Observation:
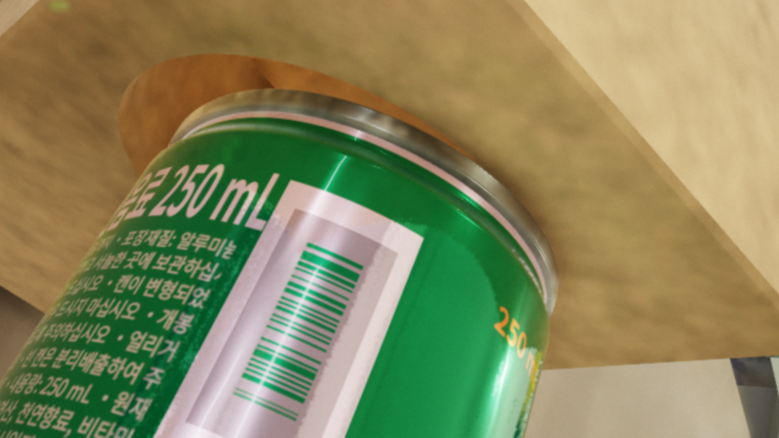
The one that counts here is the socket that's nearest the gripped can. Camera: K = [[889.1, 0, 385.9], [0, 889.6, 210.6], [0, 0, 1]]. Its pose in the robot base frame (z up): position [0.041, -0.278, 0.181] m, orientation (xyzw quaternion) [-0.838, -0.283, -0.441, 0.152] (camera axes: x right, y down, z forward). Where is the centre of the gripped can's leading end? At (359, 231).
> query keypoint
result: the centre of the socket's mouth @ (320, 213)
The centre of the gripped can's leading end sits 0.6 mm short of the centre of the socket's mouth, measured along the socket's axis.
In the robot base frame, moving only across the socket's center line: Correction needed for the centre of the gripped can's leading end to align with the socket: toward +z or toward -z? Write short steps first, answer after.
Move to the right ≈ -5.5 mm, along [0.69, 0.00, 0.72]
Move further from the camera ≈ 0.9 mm, along [0.72, 0.00, -0.69]
z: -5.5 × 0.72 + 0.9 × -0.69 = -4.6 mm
Answer: -z
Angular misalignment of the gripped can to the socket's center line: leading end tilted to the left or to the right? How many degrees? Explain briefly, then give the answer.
Leading end at (359, 231)
20 mm back along its center line: (296, 371)
If it were straight, that would be at (297, 373)
The difference has a component of 2.1 px to the left
At about 8.82 px/mm, that's 2.1 / 8.82 = 0.2 mm
Its tail end leans asin(0.2 / 20) = 1° that way, so its leading end points to the right
Answer: 1 deg right
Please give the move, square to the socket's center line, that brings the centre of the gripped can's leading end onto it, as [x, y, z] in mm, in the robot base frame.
[-3.1, 0.0, -4.6]
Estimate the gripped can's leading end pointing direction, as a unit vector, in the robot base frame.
[0.02, 1.00, -0.01]
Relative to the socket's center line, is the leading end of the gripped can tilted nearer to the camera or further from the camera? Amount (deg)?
1 deg further
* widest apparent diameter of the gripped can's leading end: 412 px
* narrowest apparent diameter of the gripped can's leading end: 207 px
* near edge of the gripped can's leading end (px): (416, 121)
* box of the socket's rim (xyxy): [118, 54, 533, 328]
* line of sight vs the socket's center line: 62 deg
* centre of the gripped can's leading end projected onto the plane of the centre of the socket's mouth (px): (361, 228)
